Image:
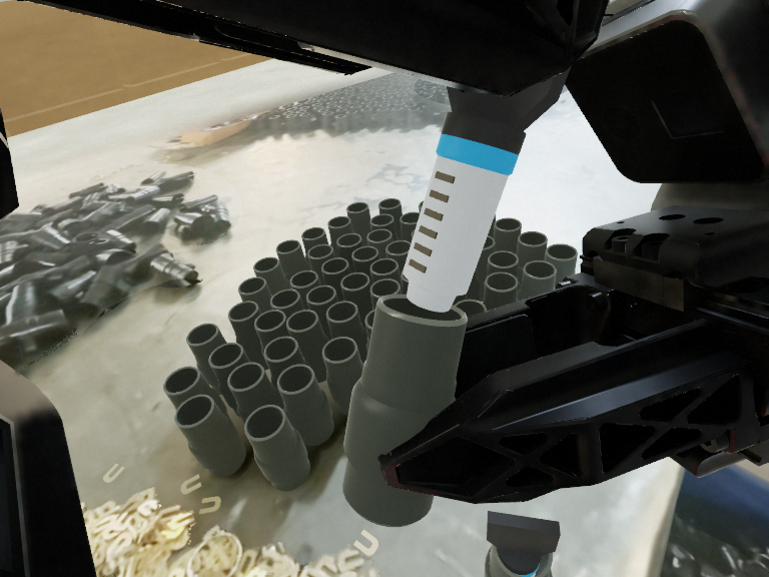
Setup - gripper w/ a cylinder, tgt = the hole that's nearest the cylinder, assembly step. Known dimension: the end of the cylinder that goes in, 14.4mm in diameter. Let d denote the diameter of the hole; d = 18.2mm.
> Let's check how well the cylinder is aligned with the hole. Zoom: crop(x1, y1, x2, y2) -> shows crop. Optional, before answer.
crop(250, 0, 640, 390)
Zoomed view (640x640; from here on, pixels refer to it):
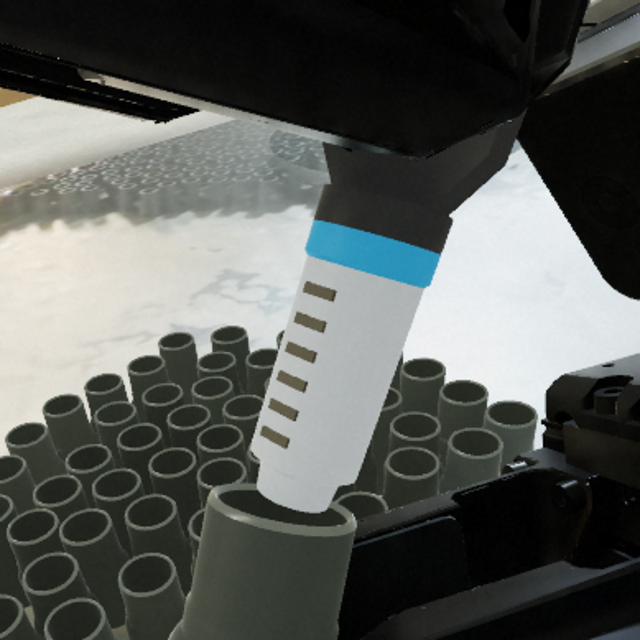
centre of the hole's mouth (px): [282, 503]
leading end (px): [292, 495]
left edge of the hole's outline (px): [217, 491]
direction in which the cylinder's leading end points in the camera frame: [-0.26, 0.91, 0.33]
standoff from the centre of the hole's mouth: 2.0 mm
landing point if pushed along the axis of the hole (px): [289, 509]
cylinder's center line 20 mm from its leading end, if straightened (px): [320, 346]

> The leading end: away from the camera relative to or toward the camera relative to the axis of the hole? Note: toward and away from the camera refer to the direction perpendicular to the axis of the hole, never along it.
toward

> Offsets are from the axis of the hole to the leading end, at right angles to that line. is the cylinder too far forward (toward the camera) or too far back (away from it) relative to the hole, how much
too far forward, 2.4 mm

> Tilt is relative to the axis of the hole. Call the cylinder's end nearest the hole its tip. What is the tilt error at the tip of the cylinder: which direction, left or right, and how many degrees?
Left, 7°

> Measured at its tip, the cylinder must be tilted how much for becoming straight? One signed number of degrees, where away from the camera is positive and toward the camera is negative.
-6°

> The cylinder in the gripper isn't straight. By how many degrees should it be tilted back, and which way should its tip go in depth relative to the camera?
6°, tip toward the camera

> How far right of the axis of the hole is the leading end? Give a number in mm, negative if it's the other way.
+1.1

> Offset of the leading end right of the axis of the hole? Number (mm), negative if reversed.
+1.1
